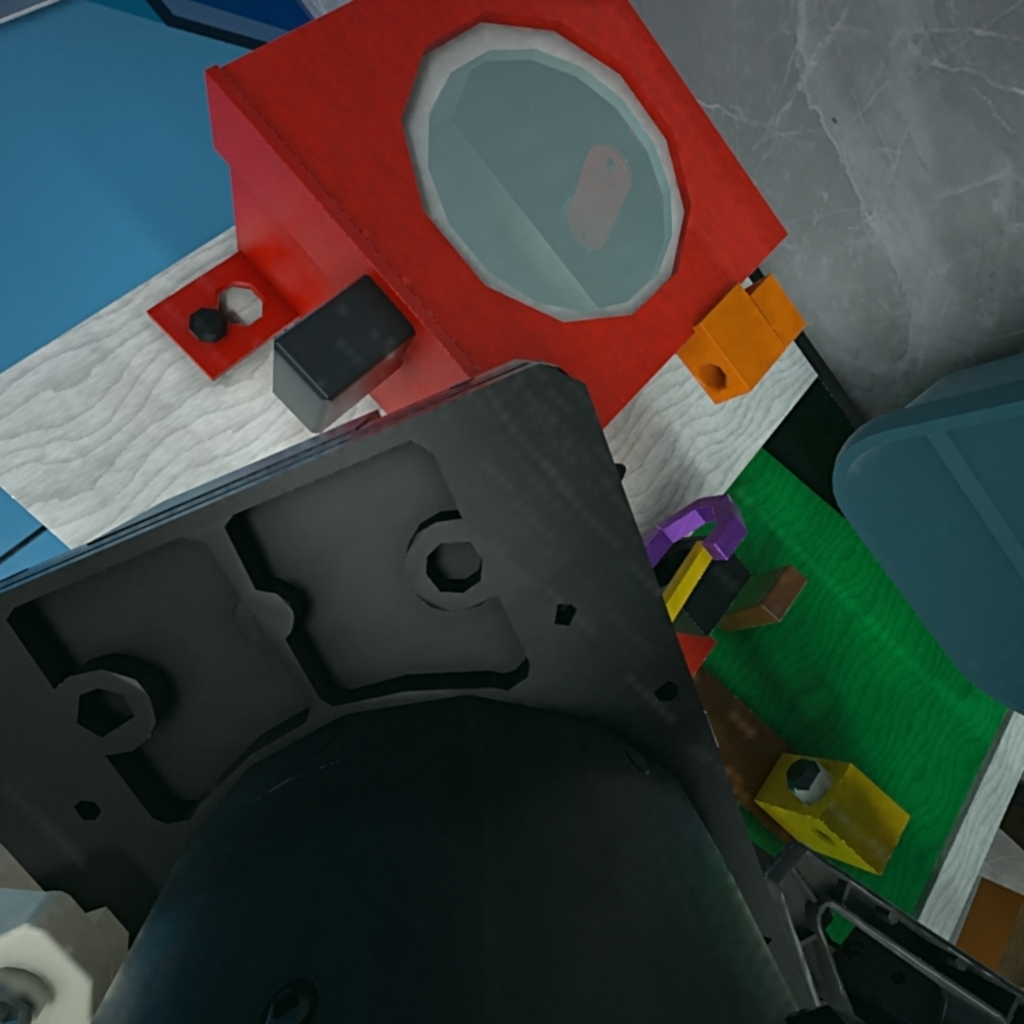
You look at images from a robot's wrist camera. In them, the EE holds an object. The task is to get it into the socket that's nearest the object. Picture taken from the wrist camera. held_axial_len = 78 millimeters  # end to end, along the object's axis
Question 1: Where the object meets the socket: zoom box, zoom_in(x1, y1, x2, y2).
zoom_in(560, 350, 720, 510)
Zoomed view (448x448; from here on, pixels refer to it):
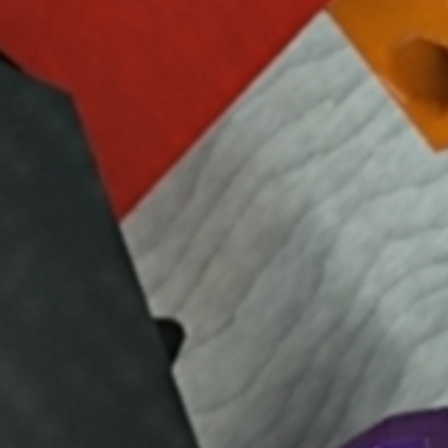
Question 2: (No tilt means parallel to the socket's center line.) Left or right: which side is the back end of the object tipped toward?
Left
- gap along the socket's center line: 46.9 mm
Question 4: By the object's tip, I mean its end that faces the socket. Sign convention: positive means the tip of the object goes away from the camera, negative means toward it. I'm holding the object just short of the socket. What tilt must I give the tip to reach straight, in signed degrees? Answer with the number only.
-7
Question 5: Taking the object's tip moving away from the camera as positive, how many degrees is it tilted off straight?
7°
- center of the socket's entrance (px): [424, 76]
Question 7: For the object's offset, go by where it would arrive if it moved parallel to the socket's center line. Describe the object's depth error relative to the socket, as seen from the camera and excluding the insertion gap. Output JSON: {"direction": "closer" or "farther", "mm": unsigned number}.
{"direction": "farther", "mm": 1.7}
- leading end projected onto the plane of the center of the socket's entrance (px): [406, 75]
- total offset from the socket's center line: 2.4 mm
